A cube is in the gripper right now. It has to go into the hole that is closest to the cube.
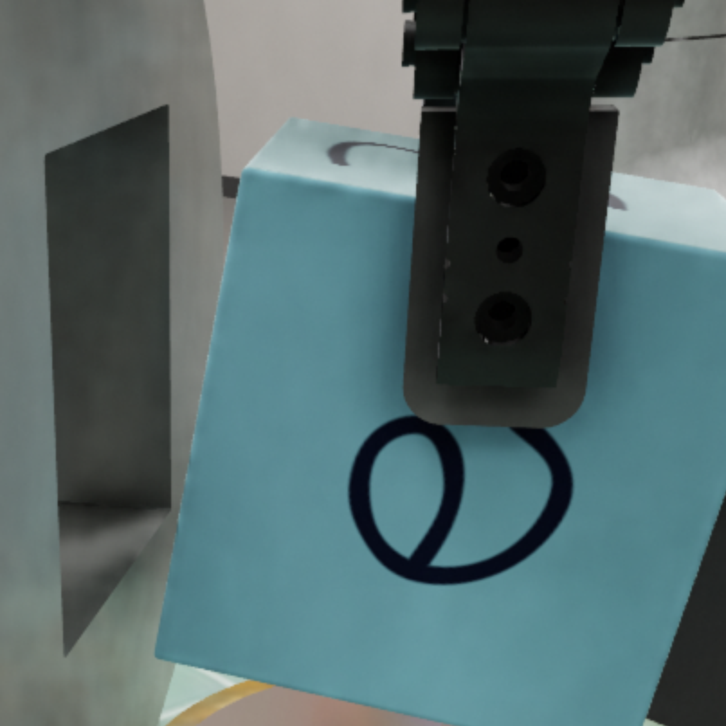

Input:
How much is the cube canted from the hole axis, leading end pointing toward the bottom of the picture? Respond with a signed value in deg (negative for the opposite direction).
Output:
-8
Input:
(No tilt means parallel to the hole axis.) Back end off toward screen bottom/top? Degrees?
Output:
Toward screen bottom, 8°
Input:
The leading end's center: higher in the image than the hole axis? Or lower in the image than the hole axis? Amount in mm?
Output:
0.3 mm lower
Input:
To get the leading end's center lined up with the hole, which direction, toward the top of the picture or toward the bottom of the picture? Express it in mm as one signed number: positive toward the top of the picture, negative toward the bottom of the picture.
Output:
0.3
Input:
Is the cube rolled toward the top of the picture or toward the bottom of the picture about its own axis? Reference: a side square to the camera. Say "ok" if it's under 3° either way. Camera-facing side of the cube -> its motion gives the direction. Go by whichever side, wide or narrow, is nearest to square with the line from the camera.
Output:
down
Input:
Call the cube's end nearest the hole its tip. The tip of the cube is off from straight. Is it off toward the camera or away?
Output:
toward
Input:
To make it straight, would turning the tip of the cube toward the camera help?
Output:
No
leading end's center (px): (224, 372)
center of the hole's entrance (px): (119, 365)
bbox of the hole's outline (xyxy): [44, 103, 171, 660]
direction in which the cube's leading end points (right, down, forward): [-0.97, -0.22, 0.14]
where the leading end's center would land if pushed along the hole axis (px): (120, 367)
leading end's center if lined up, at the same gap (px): (223, 370)
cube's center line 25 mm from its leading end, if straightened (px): (387, 379)
